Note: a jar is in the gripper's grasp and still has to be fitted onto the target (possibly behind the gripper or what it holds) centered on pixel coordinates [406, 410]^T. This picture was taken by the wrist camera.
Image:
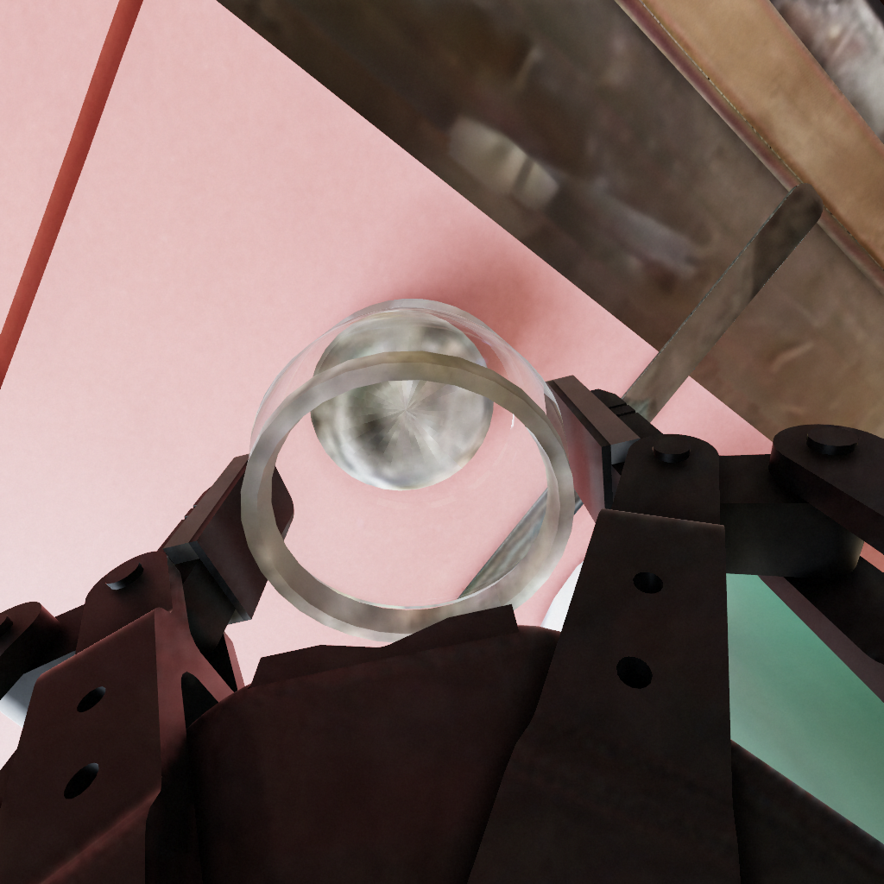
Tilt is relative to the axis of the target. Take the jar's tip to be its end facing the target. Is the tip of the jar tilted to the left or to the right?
The tip is tilted to the right.

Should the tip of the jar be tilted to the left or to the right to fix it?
The tip should be tilted to the left.

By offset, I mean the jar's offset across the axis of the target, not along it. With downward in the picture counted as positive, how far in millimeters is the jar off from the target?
-0.9 mm

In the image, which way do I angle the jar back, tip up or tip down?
Tip down

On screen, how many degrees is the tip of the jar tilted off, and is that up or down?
6°, up

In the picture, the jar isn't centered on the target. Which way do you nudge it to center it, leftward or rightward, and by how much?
Leftward, 1.8 mm
